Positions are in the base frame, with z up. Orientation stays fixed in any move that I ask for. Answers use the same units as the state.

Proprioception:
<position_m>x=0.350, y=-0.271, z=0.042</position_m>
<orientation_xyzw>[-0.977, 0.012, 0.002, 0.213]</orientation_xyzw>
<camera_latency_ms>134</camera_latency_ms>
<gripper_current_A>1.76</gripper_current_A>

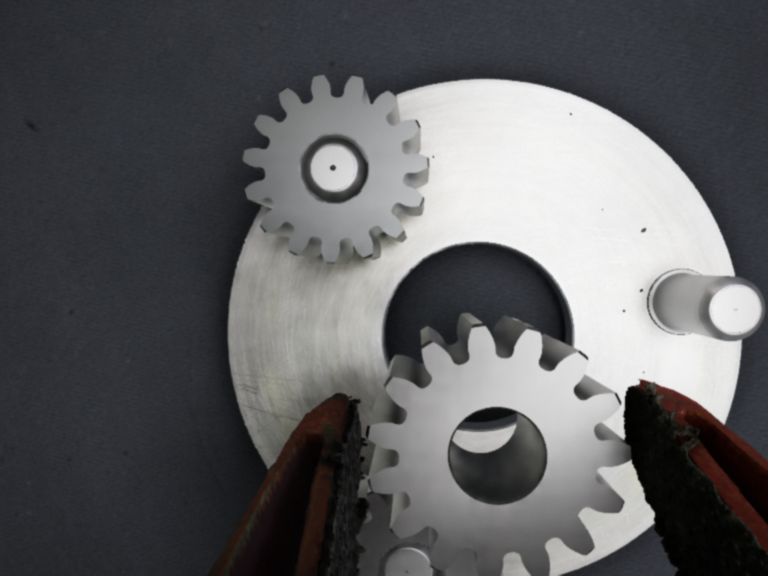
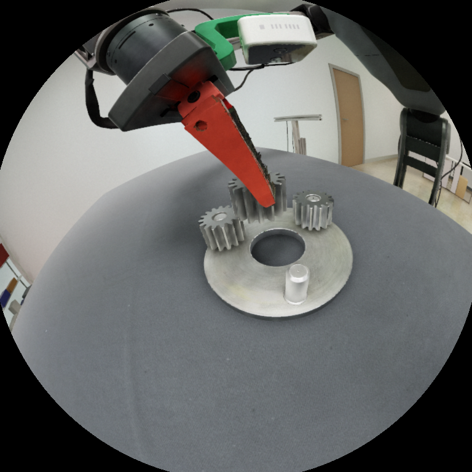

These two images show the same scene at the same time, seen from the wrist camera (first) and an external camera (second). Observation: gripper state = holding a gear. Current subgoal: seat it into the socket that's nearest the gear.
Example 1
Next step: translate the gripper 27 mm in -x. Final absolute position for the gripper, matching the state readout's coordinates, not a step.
x=0.323, y=-0.271, z=0.042
